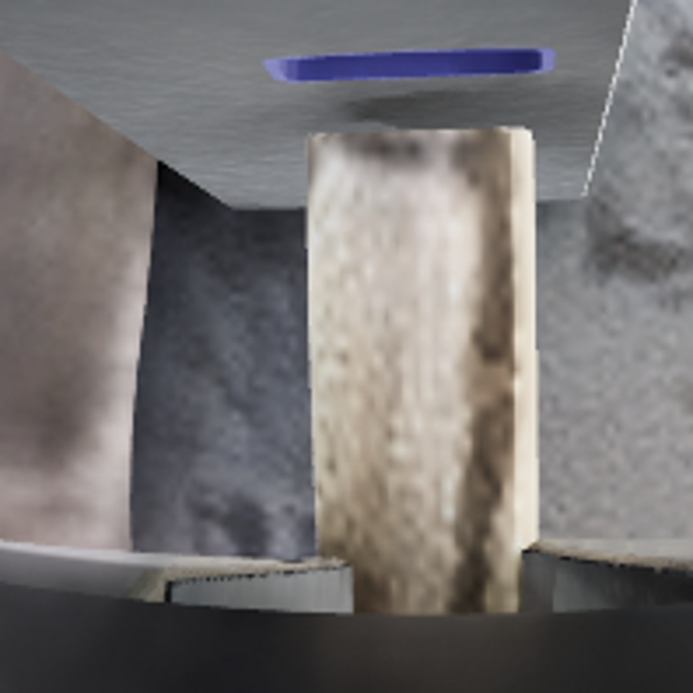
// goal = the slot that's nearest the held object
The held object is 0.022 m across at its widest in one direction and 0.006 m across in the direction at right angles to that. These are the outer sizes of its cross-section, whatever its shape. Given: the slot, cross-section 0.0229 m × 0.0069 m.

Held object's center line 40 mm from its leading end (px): [421, 542]
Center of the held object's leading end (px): [413, 131]
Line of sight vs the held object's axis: 88.3 deg

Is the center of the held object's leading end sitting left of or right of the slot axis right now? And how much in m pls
Right, 0.0004 m

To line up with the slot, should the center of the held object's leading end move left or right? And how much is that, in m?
Left, 0.0004 m
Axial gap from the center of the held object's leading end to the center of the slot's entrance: 0.0038 m

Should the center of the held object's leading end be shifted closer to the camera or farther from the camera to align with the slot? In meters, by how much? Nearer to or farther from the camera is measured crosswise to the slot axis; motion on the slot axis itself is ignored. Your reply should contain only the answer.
Closer, 0.0084 m

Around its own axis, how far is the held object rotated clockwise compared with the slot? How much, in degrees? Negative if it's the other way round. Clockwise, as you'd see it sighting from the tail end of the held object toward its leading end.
-22.4

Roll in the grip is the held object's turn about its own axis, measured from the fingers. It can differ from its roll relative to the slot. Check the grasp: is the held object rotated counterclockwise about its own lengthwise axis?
Yes
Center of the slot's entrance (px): [409, 65]

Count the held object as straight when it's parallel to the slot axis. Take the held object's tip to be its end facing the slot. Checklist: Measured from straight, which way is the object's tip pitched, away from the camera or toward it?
The tip is pitched 12.8° toward the camera.

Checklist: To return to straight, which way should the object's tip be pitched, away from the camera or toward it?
The tip should be pitched 12.8° away from the camera.
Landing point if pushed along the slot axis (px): [413, 92]
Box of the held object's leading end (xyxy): [308, 127, 530, 134]
